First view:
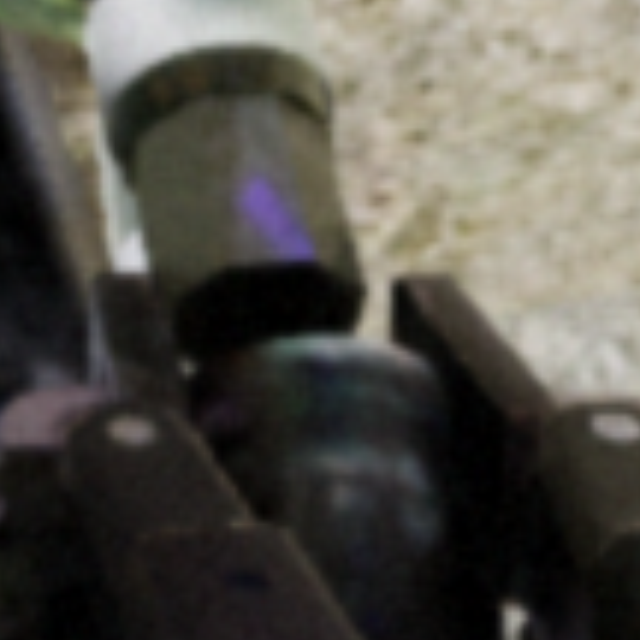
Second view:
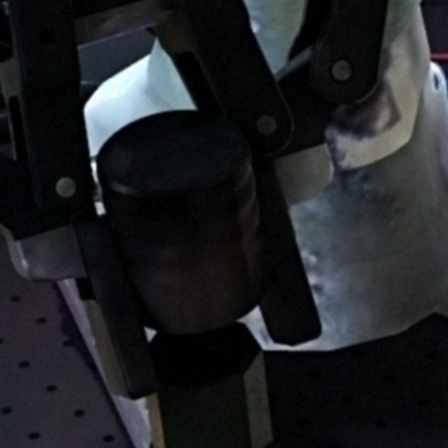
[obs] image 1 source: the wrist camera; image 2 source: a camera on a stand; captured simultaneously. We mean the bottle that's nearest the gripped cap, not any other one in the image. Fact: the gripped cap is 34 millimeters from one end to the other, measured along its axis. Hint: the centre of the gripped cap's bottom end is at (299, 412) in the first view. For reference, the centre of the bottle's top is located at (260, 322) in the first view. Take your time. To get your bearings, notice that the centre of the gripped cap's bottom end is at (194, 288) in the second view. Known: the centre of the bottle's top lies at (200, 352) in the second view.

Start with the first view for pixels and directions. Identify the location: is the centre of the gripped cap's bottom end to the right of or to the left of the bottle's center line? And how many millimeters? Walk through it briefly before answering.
Leading end at (299, 412), bottle at (260, 322)
Gap along the axis ≈ 14.0 mm
Pushed straight on, it lands at (276, 305)
Its miss has a component of 19.1 px right
Scale that way ≈ 8.64 px/mm
Offset = 19.1 / 8.64 = 2.2 mm
So: Right, 2.2 mm
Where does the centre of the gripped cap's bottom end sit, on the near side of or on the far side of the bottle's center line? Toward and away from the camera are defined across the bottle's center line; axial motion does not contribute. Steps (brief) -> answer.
The first view: leading end at (299, 412), bottle at (260, 322)
The second view: leading end at (194, 288), bottle at (200, 352)
Let g be the gap along the axis, d the offset away from the first view's camera, and s the offset to the right in the first view
s ≈ 2.2 mm
In the first view it looks 10.3 mm out along the axis: 0.85 g + 0.53 d = 10.3
In the second view it looks 13.3 mm out along the axis: 0.8 g - 0.52 d + 0.3 s = 13.3
Solving: g = 13.9 mm, d = -2.9 mm
So: Near side
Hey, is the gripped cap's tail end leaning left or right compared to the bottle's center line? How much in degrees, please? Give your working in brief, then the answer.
Leading end at (299, 412)
20 mm back along its center line: (331, 588)
If it were straight, that would be at (337, 589)
The difference has a component of 6.3 px left
At about 10.16 px/mm, that's 6.3 / 10.16 = 0.6 mm
Its tail end leans asin(0.6 / 20) = 2° that way, so its leading end points right
So: Left, 2 deg
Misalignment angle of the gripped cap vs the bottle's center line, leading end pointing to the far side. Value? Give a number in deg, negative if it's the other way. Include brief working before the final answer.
If it were straight, the gripped cap would be seen about 62° from end-on
It's seen about 61° from end-on
Its tail end leans 62 - 61 = 1° to the near side, so its leading end points to the far side
So: 1
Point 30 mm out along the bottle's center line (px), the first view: (310, 565)
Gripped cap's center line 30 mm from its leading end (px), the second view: (174, 167)
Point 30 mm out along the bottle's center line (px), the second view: (185, 234)
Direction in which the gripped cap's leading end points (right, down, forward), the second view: [0.14, 0.78, 0.61]
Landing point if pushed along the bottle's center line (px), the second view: (201, 341)
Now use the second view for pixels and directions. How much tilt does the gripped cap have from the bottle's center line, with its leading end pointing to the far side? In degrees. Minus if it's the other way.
0
